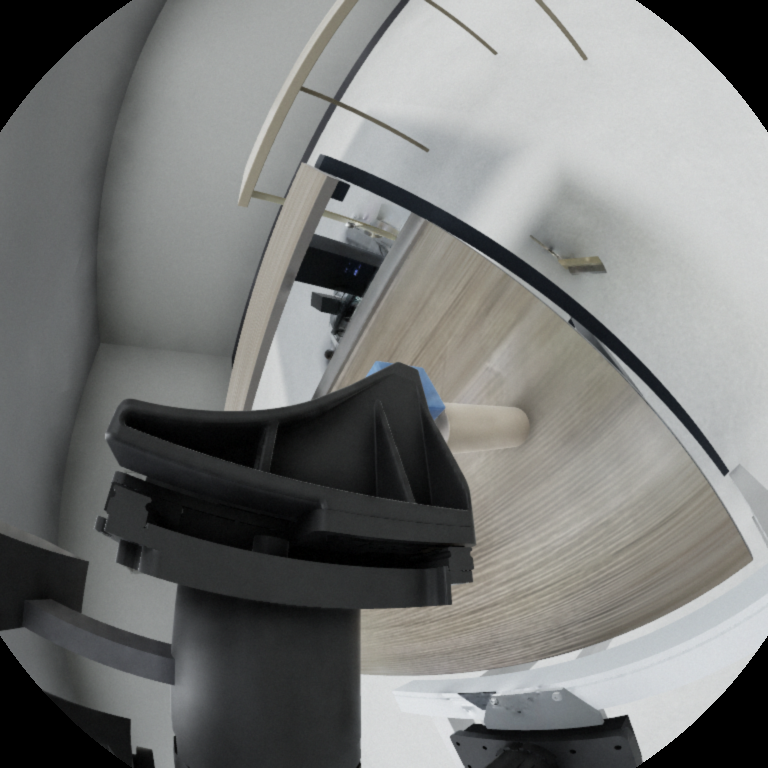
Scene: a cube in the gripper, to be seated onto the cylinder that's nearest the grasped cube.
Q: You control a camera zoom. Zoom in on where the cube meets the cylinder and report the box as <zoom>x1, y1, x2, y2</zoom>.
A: <zoom>340, 340, 510, 510</zoom>
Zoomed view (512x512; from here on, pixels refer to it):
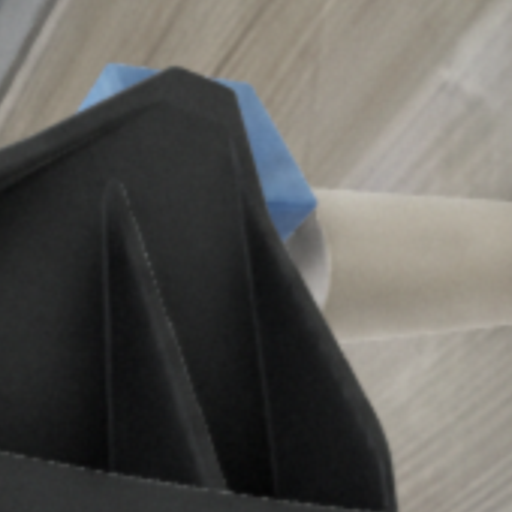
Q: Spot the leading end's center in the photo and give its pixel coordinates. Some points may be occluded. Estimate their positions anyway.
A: (236, 196)
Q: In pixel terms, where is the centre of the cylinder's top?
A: (268, 267)
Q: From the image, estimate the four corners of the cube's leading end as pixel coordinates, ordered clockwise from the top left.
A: (250, 80), (321, 204), (221, 311), (166, 190)
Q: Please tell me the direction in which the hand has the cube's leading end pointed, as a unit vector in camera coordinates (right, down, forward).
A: [0.82, 0.08, 0.57]
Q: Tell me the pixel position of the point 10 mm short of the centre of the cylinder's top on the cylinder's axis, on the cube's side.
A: (227, 268)
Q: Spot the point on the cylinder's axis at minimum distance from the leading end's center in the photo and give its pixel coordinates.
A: (220, 268)
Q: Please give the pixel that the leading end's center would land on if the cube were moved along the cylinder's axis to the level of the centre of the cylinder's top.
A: (283, 199)
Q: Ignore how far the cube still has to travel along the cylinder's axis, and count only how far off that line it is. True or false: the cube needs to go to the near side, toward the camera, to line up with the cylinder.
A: False
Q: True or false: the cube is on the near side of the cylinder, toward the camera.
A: True
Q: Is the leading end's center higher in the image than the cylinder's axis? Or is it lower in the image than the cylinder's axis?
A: higher
